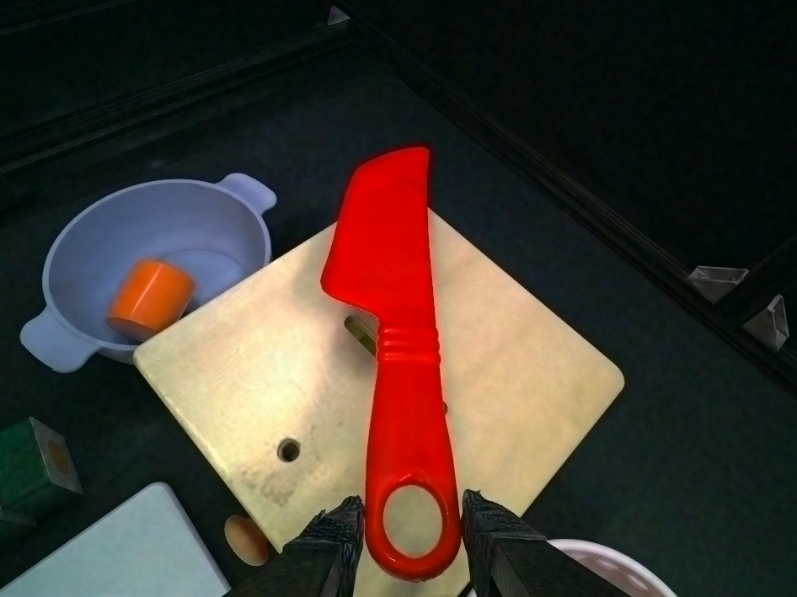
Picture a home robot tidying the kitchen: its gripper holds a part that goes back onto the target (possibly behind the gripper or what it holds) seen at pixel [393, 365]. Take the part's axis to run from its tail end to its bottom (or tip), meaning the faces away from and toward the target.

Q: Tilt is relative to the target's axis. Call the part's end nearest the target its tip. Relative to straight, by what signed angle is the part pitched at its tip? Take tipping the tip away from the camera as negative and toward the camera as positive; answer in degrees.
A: +11°
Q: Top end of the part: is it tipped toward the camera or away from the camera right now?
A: away
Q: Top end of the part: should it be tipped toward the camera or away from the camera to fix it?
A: toward
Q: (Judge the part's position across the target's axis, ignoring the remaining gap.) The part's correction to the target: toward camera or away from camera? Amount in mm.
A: Toward camera, 18.9 mm.
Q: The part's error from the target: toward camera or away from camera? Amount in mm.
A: Away from camera, 18.9 mm.
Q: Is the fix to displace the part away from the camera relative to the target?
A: No
